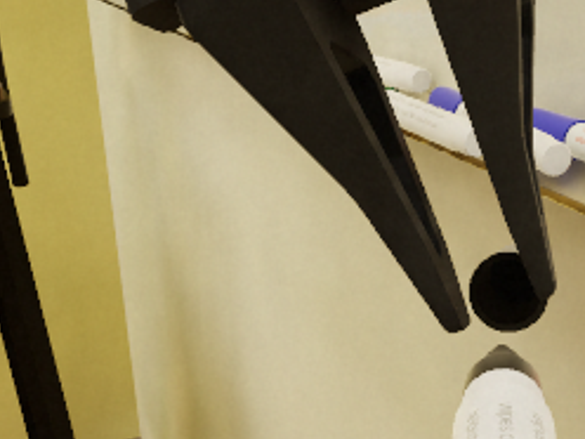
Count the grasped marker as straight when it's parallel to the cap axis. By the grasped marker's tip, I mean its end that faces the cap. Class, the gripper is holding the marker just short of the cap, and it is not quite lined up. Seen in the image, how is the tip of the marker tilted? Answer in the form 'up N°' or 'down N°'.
up 11°

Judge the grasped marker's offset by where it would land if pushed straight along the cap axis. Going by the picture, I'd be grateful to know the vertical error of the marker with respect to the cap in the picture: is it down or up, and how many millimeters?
Down, 6.9 mm

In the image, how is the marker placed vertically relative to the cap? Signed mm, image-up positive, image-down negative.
-6.9 mm

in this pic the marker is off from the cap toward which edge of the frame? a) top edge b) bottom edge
b

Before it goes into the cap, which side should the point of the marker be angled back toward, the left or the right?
It should be angled back toward the right.

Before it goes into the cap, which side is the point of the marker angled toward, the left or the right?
It's angled toward the left.

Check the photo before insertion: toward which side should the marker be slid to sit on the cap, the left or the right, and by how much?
The left, 0.9 mm

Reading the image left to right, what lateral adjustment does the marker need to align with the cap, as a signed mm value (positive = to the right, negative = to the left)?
-0.9 mm
